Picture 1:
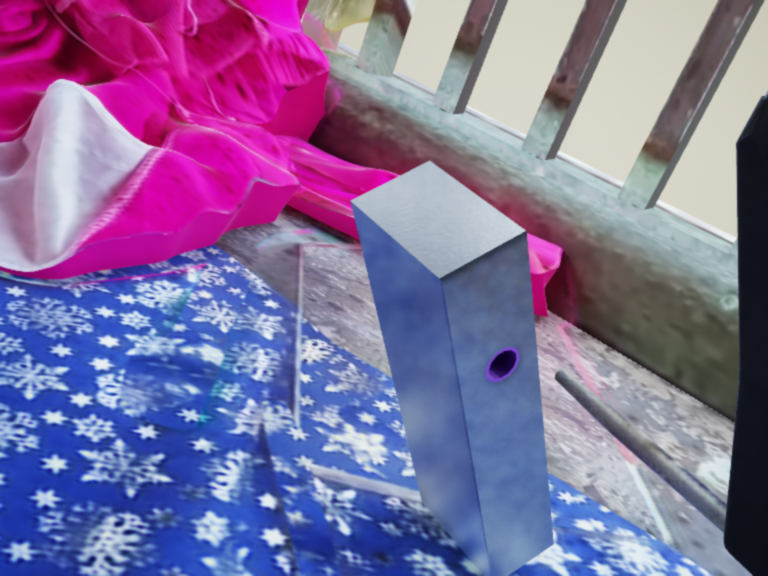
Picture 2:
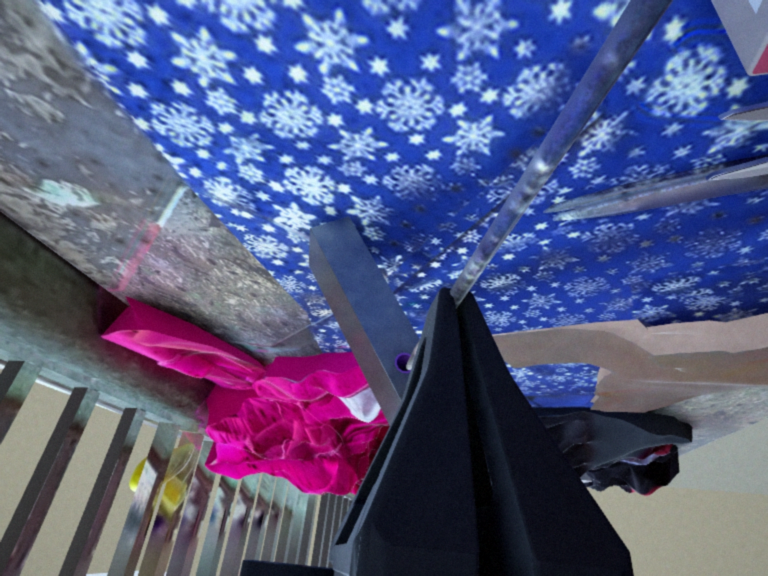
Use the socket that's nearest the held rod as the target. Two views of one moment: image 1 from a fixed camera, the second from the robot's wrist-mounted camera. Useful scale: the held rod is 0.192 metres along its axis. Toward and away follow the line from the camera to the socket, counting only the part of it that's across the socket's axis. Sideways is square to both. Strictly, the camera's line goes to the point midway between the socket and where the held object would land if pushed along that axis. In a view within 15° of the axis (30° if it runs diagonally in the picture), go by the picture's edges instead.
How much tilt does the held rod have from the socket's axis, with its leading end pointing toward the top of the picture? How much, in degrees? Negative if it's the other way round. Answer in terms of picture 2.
0
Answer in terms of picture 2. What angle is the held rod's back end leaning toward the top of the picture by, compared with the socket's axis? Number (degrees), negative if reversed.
0
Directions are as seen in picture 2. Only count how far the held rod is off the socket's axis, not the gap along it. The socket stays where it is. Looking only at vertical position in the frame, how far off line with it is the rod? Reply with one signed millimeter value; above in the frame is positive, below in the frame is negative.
-7.1 mm
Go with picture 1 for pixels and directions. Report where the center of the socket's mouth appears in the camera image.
[502, 364]
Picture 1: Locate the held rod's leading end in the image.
[557, 373]
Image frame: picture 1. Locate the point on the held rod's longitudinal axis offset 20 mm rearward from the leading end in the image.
[619, 427]
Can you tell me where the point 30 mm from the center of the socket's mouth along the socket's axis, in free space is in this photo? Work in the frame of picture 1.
[588, 442]
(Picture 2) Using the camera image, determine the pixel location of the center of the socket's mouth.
[405, 362]
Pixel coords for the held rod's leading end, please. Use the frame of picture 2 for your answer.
[408, 367]
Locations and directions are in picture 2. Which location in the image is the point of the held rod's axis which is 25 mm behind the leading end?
[422, 346]
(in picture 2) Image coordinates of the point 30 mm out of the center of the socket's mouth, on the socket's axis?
[420, 338]
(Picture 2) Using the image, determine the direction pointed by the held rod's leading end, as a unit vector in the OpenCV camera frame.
[-0.16, 0.48, 0.86]
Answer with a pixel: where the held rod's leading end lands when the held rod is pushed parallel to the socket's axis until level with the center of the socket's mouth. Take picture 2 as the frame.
[401, 377]
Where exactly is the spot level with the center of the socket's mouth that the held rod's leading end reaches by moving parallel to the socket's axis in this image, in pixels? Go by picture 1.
[517, 338]
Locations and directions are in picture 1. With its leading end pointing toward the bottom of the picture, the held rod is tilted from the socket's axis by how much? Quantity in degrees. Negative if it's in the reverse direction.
0
